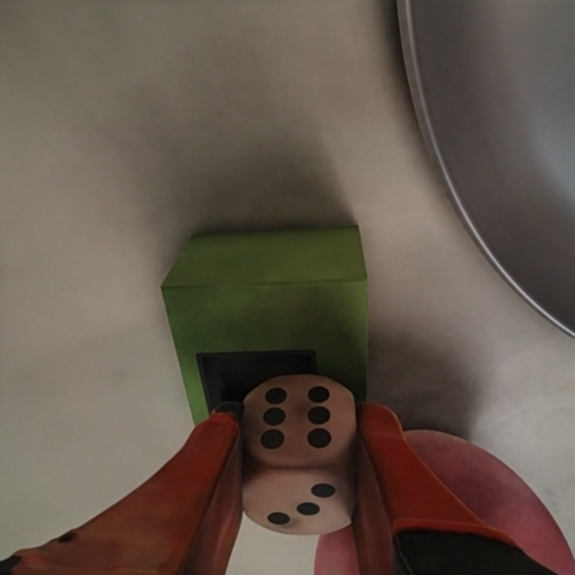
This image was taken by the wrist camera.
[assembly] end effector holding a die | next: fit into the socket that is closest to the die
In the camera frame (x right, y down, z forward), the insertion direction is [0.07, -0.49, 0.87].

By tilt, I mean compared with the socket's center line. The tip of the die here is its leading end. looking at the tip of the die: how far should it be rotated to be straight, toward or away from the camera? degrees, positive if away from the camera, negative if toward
+6°
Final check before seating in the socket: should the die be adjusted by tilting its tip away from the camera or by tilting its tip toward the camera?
It should be adjusted by tilting its tip 6° away from the camera.
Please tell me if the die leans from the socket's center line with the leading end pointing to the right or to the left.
Left
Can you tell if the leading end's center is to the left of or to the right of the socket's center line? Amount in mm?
Right, 12 mm
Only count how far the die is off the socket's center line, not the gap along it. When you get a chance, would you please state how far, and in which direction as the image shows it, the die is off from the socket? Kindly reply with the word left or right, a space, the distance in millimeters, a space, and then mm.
right 12 mm
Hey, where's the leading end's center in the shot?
(302,409)
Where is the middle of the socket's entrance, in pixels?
(261,399)
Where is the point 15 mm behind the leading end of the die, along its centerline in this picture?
(301,457)
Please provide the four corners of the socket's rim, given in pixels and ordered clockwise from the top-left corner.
(200,356), (311,353), (317,437), (218,439)
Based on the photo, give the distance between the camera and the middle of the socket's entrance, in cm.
13.7 cm
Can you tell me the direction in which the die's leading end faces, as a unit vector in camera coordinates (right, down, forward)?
[0.04, -0.58, 0.81]
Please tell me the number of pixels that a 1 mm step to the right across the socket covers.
3.5
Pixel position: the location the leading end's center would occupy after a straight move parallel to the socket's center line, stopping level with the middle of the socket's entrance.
(302,401)
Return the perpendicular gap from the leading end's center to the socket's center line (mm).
12 mm
